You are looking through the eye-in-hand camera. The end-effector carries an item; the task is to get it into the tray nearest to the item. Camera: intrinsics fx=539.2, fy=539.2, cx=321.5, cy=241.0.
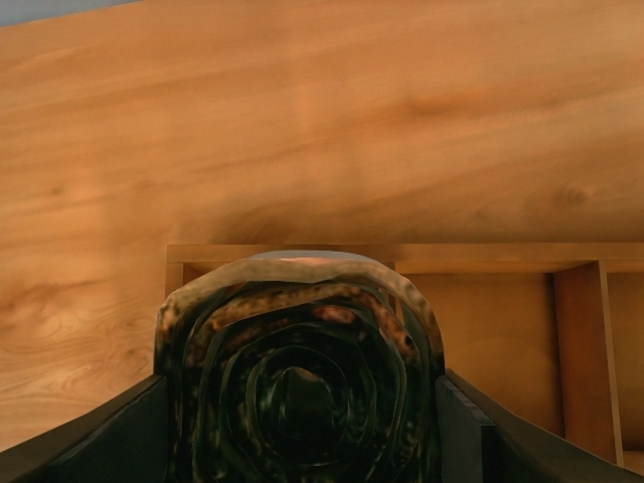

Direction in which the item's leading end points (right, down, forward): [0.02, -0.05, 1.00]

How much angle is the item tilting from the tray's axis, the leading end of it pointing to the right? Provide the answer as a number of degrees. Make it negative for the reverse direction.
0.5

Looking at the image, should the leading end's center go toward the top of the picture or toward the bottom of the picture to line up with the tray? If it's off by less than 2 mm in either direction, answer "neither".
Down

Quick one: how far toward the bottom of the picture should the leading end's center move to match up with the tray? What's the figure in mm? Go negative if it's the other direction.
4

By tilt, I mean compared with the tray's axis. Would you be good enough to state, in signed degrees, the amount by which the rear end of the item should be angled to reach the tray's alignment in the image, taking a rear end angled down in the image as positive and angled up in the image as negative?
-12.7°

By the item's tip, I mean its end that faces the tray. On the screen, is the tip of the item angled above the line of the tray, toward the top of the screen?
Yes
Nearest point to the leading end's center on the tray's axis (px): (282, 367)
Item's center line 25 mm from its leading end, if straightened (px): (310, 360)

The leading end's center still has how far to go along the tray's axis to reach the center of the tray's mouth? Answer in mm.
Unclear when looking along the axis: about 0 to 18 mm. A look from the side would help.
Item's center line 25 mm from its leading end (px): (309, 378)

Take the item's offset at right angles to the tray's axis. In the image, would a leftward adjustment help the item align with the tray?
Yes

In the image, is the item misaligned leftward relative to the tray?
No
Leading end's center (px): (312, 357)
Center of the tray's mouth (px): (284, 365)
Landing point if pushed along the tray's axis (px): (313, 356)
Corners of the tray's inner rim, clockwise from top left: (183, 261), (388, 260), (393, 477), (174, 477)
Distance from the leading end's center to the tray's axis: 12 mm
